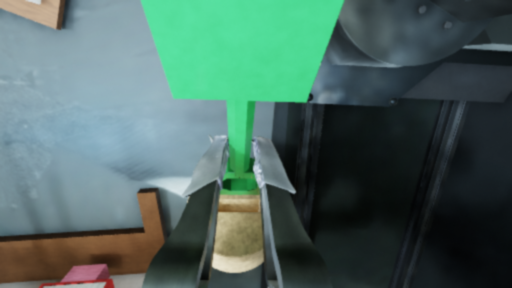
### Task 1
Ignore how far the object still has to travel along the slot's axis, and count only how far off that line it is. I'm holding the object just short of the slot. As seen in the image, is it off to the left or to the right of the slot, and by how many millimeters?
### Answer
To the right, 3 mm

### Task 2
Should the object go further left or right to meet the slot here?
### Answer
left

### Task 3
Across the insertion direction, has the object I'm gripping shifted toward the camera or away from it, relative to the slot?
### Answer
It has shifted away from the camera.

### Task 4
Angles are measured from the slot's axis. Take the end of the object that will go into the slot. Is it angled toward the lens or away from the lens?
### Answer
Away from the lens
